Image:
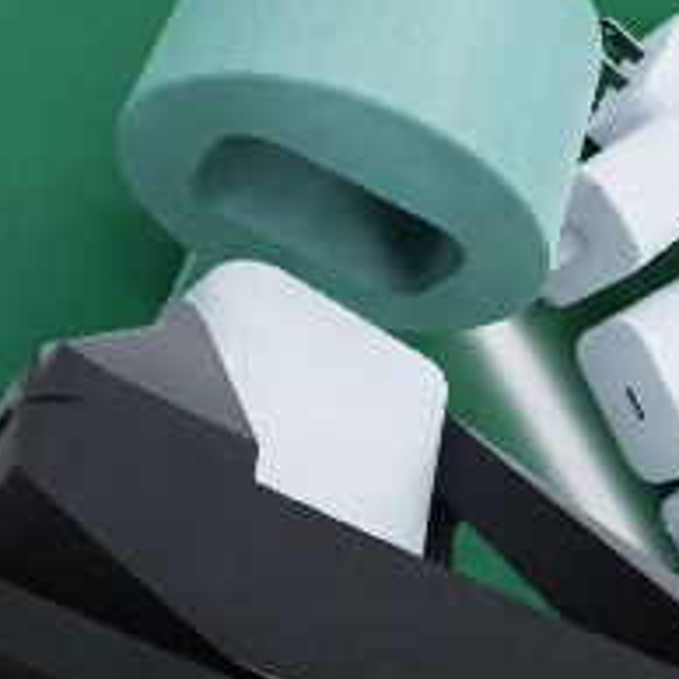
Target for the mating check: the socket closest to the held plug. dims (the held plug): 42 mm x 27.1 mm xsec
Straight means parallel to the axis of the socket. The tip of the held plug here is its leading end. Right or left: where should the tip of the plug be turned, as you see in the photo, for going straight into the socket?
right

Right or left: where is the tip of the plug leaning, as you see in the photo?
left

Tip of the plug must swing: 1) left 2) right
2

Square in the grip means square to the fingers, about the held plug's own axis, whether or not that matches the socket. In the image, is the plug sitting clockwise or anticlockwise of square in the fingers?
clockwise

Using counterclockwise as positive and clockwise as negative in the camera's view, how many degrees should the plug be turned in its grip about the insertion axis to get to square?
+5°

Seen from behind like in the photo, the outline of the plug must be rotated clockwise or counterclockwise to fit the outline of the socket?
counterclockwise

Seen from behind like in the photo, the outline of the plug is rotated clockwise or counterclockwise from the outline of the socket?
clockwise

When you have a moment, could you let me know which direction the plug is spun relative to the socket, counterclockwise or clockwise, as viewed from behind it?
Clockwise

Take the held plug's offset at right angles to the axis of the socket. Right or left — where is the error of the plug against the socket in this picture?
Right

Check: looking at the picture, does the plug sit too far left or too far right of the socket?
Too far right

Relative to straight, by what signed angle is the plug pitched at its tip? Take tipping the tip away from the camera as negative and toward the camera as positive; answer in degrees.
-16°

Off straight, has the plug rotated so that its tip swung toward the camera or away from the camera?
Away from the camera

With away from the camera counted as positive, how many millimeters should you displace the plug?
-1.8 mm
